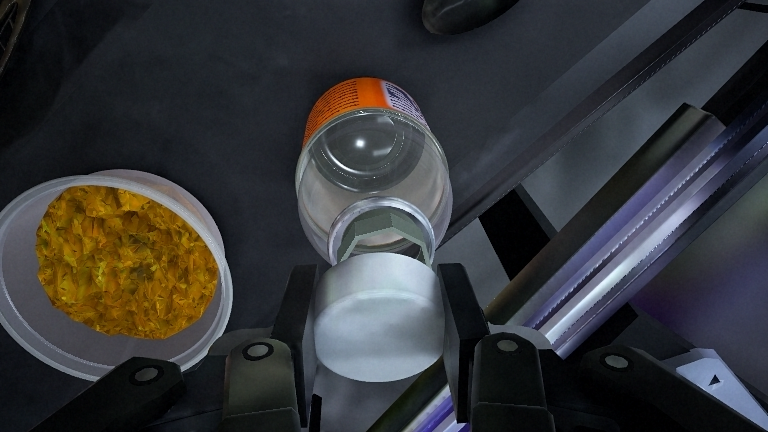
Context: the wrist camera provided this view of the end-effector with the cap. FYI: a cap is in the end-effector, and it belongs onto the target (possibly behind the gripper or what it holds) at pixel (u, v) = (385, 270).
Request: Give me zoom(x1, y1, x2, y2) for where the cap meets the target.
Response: zoom(240, 140, 480, 380)
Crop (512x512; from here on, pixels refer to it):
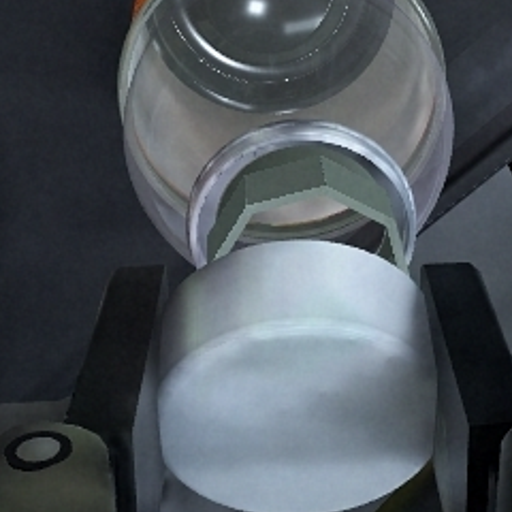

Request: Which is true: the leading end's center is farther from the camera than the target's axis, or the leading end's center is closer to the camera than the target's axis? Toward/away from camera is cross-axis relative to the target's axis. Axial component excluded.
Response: closer

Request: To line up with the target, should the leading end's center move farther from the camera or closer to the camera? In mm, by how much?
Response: farther, 4.6 mm

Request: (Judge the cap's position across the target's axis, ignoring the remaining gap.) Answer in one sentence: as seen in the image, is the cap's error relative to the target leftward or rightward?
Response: Its error is leftward.

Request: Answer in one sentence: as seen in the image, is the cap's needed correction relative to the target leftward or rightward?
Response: Its needed correction is rightward.

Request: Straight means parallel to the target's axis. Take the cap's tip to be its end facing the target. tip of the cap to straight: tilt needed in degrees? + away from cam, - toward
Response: +15°

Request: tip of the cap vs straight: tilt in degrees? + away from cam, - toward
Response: -15°

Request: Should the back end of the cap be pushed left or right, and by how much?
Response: Right, 2°

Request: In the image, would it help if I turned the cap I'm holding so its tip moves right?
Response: No
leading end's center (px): [294, 342]
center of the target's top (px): [310, 278]
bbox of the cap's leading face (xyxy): [153, 239, 434, 432]
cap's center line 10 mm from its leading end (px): [299, 406]
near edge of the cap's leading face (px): [280, 239]
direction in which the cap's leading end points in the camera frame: [-0.05, -0.63, 0.77]
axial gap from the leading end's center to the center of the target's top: 23.0 mm
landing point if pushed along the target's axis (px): [285, 252]
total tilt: 15 degrees
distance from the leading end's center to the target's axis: 5.5 mm
